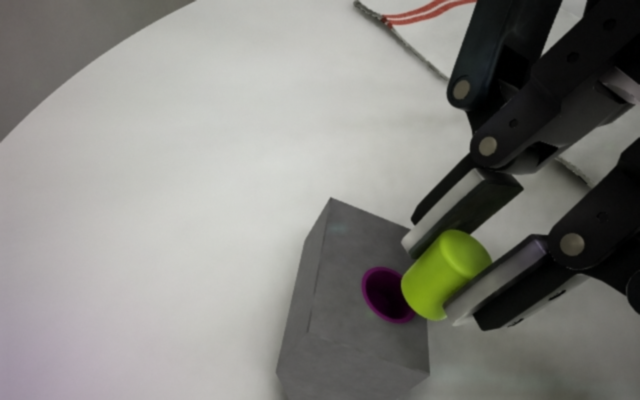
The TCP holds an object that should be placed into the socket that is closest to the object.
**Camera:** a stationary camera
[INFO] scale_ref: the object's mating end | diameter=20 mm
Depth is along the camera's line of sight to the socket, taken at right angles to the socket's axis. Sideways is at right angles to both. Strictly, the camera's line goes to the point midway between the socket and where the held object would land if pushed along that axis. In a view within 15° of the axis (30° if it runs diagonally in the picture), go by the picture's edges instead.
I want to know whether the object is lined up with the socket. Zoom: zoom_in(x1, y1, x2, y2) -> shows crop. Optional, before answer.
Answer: zoom_in(300, 180, 520, 400)
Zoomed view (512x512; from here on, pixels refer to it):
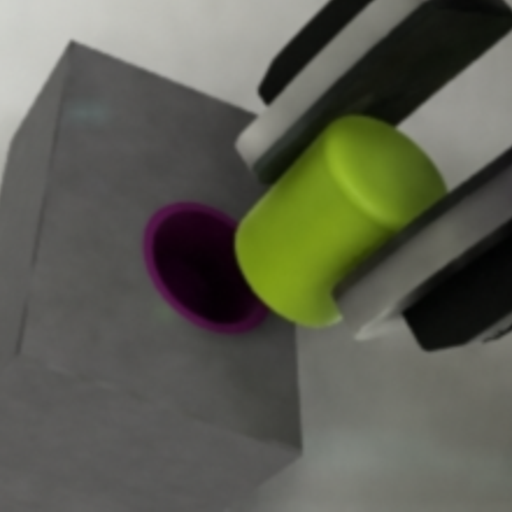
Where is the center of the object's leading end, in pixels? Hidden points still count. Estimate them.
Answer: (292, 267)
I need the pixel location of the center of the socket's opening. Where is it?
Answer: (209, 264)
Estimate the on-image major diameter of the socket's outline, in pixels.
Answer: 131
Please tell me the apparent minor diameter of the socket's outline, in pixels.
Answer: 91
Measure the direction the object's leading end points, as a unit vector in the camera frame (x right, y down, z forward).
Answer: [-0.39, 0.66, 0.65]
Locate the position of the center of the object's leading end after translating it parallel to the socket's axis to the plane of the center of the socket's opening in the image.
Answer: (225, 330)
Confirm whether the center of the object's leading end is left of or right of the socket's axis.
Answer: Right
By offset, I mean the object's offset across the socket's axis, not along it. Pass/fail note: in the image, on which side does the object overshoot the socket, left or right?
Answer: Right
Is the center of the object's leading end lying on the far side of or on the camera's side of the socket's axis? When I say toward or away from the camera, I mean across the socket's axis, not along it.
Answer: Camera's side
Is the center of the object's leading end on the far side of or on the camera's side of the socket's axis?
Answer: Camera's side
